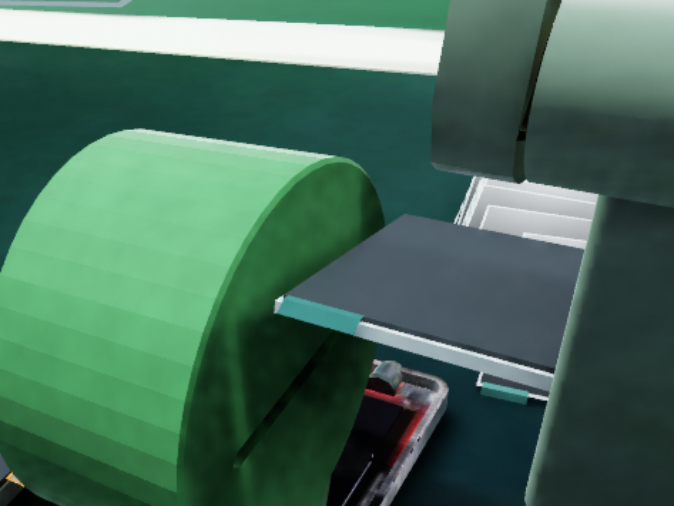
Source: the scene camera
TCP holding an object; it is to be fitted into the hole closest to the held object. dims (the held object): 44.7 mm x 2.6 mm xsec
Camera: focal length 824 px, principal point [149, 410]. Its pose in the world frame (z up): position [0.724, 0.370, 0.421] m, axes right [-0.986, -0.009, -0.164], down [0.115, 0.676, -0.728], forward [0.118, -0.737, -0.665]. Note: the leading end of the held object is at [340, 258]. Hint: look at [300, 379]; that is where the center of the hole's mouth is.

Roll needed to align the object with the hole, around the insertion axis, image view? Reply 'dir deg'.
ccw 14
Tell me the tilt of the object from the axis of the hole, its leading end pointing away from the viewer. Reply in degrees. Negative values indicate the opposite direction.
0
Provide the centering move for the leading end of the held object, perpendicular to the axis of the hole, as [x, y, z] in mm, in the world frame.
[2.1, 3.0, -23.4]
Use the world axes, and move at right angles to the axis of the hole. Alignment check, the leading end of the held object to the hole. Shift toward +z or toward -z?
-z
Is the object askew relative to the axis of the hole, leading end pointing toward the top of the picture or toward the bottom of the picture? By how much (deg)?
1° up
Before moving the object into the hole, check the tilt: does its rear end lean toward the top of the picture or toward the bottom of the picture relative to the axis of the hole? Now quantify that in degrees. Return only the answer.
1° down
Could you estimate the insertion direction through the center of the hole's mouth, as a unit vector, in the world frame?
[0.82, -0.57, 0.00]
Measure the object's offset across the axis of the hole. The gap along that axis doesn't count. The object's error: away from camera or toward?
Toward the camera.
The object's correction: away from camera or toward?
Away from the camera.
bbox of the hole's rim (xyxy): [233, 305, 357, 468]
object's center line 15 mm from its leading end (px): [438, 280]
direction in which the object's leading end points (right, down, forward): [-0.80, -0.30, 0.51]
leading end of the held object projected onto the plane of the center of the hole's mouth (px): [305, 250]
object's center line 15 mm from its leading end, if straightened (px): [439, 278]
